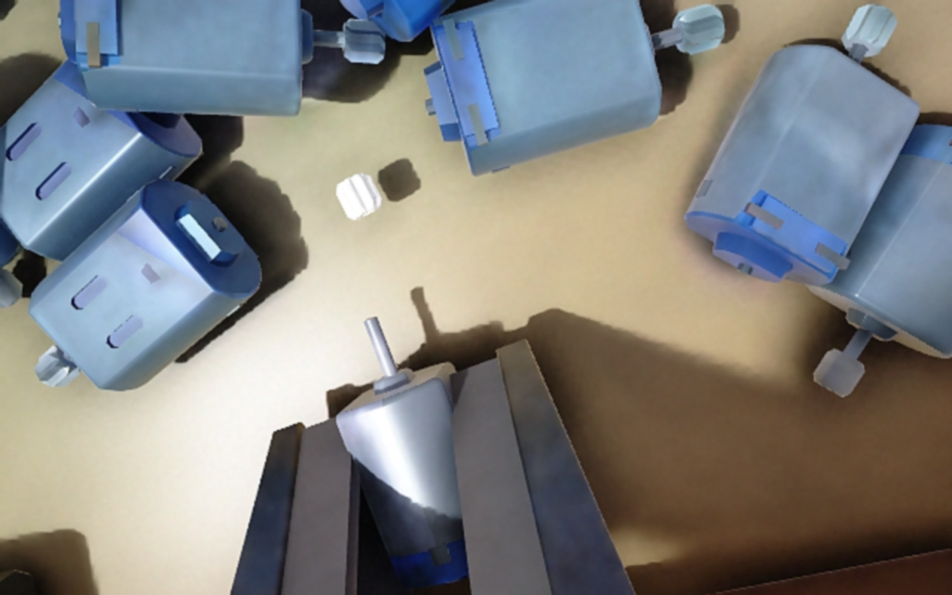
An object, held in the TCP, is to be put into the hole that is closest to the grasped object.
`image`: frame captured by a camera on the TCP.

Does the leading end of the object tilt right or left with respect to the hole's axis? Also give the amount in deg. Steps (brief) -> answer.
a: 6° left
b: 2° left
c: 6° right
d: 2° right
Leading end at [369, 317]
30 mm back along its center line: [449, 525]
If it were straight, that would be at [472, 515]
The difference has a component of 24.4 px left
At about 7.5 px/mm, that's 24.4 / 7.5 = 3.3 mm
Its tail end leans asin(3.3 / 30) = 6° that way, so its leading end points right
Final answer: c
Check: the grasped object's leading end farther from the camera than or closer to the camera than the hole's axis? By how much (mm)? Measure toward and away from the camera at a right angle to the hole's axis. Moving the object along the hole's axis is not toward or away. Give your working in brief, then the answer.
Leading end at [369, 317], hole at [367, 213]
Gap along the axis ≈ 12.6 mm
Pushed straight in, it lands at [325, 233]
Its miss has a component of 0.3 px closer to the camera
Scale that way ≈ 1.04 px/mm
Offset = 0.3 / 1.04 = 0.3 mm
Final answer: 0.3 mm closer
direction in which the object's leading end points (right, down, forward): [-0.36, -0.93, -0.03]
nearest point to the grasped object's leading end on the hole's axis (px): [410, 296]
